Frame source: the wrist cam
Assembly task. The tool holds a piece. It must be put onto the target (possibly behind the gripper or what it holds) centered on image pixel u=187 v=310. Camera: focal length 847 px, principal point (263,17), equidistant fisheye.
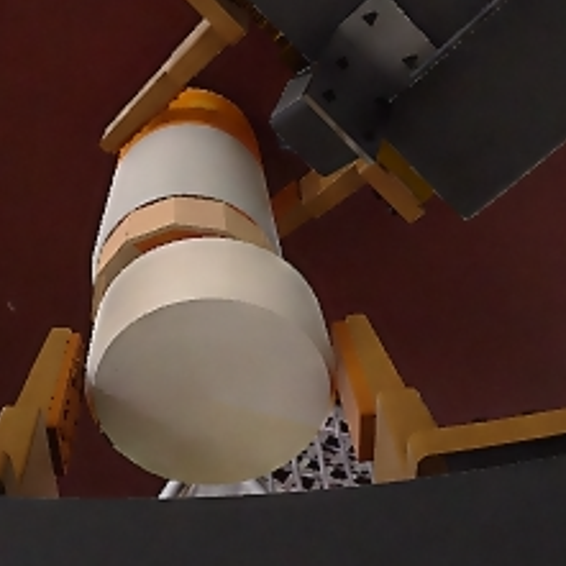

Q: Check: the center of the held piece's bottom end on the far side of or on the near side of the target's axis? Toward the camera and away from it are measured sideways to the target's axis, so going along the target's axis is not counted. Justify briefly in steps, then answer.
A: Leading end at (209,339), target at (187,310)
Gap along the axis ≈ 19.4 mm
Pushed straight on, it lands at (208,298)
Its miss has a component of 12.3 px to the near side
Scale that way ≈ 3.51 px/mm
Offset = 12.3 / 3.51 = 3.5 mm
=> near side

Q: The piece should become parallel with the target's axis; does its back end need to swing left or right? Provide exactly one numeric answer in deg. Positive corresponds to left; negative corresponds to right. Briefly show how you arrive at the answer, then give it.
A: Leading end at (209,339)
20 mm back along its center line: (211,390)
If it were straight, that would be at (211,389)
The difference has a component of 0.1 px right
At about 4.95 px/mm, that's 0.1 / 4.95 = 0.0 mm
Its back end leans asin(0.0 / 20) = 0° that way
=> 0

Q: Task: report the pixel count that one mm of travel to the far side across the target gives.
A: 3.5

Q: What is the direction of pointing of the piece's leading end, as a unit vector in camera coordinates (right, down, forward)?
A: [-0.07, -0.18, 0.98]

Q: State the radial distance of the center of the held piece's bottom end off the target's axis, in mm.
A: 6.3 mm

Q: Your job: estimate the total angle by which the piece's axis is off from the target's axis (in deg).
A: 1 degree
